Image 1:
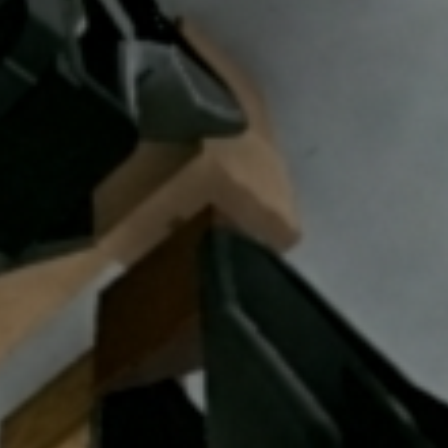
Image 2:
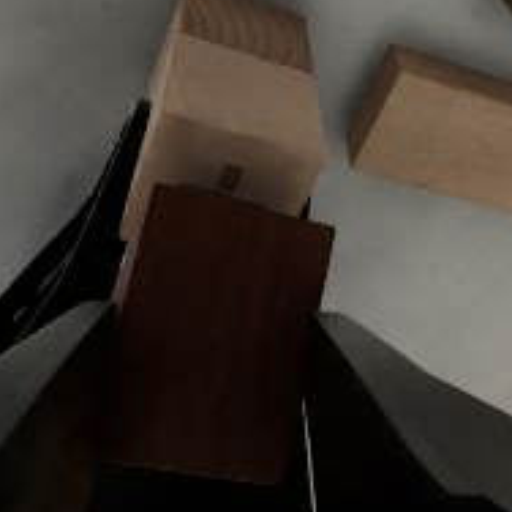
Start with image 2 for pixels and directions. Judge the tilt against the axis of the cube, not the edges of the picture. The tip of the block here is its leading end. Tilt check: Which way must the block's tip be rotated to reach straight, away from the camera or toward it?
The tip must be rotated 2.7° away from the camera.
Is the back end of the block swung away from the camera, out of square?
Yes
